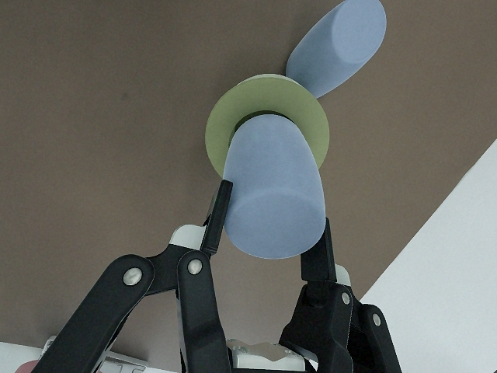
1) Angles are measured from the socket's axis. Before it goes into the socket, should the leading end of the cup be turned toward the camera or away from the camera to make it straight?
toward
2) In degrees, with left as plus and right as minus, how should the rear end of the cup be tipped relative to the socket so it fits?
+3°
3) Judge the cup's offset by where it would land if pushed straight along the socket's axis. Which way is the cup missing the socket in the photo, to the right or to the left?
It's missing it to the right.
